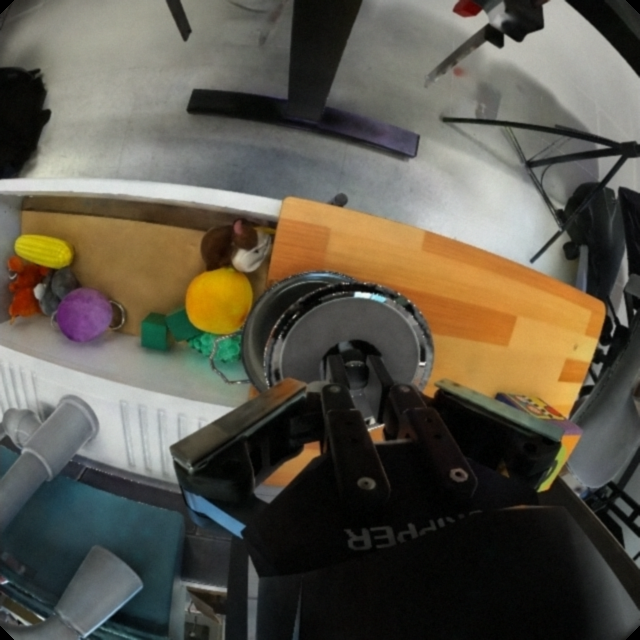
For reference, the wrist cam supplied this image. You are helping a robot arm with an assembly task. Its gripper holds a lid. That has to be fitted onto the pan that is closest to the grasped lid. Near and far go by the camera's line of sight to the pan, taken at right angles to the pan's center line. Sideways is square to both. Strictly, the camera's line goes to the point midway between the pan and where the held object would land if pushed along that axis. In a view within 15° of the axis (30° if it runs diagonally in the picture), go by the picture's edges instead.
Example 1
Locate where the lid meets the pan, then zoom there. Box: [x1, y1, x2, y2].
[120, 200, 430, 510]
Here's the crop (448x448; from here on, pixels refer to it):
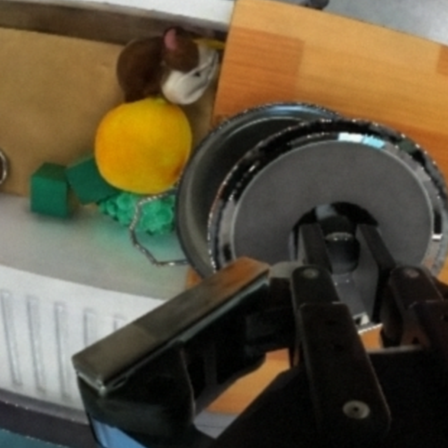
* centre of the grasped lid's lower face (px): (334, 240)
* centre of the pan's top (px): (288, 216)
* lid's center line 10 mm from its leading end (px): (338, 252)
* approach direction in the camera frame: [-0.12, -0.26, 0.96]
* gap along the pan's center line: 23.0 mm
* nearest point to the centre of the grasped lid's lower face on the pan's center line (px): (295, 237)

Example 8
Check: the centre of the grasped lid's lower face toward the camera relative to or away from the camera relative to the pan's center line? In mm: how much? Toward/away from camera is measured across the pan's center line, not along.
away, 8.1 mm

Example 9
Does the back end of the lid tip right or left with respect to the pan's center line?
left

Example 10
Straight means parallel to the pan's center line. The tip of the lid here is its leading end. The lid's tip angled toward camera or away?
toward

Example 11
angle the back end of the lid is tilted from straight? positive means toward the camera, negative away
-2.2°
